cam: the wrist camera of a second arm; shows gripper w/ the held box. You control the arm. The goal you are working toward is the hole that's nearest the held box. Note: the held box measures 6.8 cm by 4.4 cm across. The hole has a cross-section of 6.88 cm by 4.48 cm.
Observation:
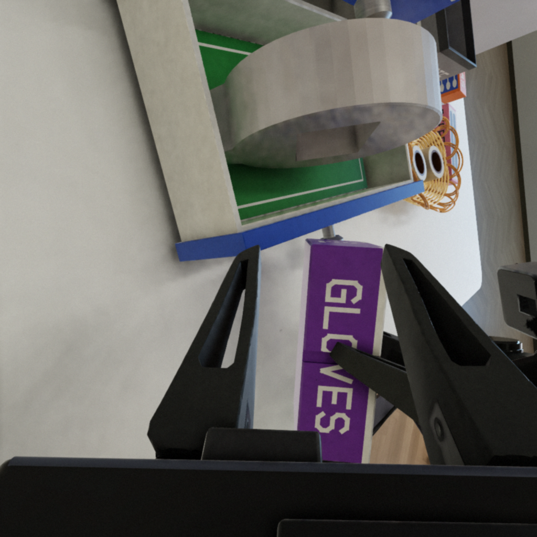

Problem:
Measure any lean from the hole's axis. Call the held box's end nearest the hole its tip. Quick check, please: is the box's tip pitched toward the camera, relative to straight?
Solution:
Yes
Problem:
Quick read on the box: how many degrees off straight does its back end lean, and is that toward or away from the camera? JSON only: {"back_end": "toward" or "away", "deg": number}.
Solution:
{"back_end": "away", "deg": 2}
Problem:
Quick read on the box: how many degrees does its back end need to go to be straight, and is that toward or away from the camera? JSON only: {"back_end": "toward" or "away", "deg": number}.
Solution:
{"back_end": "toward", "deg": 2}
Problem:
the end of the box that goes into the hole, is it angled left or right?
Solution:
right
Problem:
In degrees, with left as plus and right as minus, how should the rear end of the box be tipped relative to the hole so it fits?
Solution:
-11°
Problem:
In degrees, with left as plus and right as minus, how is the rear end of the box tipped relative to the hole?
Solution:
+11°
